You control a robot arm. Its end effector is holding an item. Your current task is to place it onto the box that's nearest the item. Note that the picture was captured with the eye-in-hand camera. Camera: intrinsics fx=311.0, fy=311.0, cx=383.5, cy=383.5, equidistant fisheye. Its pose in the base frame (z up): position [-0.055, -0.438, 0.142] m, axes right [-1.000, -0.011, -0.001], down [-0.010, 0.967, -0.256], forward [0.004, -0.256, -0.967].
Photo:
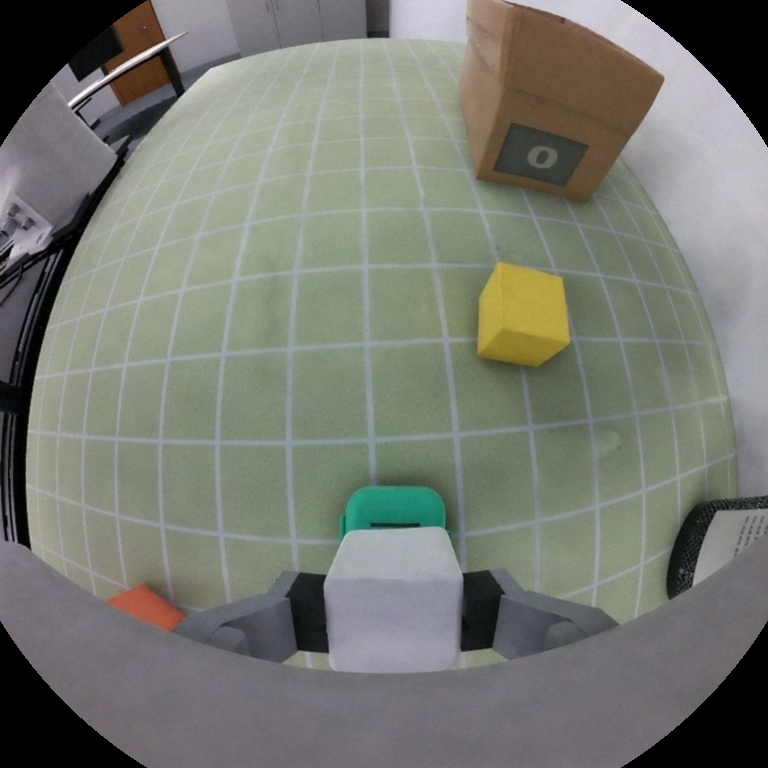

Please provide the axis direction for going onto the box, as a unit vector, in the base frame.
[0.00, 0.00, -1.00]

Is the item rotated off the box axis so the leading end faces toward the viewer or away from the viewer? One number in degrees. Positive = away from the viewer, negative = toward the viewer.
-5

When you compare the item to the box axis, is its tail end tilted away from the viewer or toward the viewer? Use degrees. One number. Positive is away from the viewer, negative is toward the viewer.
5

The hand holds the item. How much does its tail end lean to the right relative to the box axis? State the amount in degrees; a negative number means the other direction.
-1

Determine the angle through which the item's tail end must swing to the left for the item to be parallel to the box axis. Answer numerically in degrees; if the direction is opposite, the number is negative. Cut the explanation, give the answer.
-1

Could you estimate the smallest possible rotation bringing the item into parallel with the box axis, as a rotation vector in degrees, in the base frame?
[5, 0, 0]

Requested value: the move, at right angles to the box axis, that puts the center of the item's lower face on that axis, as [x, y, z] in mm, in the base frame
[-0.4, -0.1, 0.0]
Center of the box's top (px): (395, 555)
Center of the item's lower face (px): (396, 573)
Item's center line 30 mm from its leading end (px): (399, 622)
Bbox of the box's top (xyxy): [349, 498, 441, 605]
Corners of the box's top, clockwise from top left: (349, 498), (441, 498), (437, 604), (349, 605)
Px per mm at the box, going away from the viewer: 2.3
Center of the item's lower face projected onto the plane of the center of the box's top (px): (394, 555)
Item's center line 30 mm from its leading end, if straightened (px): (400, 613)
